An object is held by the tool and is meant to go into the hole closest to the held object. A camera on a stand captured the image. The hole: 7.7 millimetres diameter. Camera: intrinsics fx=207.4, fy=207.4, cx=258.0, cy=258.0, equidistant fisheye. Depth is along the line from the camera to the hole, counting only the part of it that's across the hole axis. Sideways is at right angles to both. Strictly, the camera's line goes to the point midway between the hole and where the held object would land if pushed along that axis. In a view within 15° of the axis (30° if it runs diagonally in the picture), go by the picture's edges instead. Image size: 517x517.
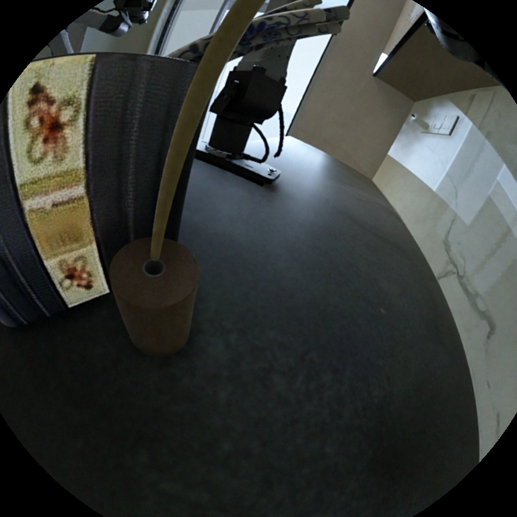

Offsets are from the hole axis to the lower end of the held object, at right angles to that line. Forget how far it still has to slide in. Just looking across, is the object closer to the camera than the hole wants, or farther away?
farther away

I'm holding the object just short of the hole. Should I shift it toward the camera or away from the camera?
I should shift it toward the camera.

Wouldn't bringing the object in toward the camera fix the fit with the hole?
Yes

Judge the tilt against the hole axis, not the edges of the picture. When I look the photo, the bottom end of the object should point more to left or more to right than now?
right

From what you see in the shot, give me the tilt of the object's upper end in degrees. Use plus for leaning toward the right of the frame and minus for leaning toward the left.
6°

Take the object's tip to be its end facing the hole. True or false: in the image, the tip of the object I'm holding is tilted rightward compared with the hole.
False
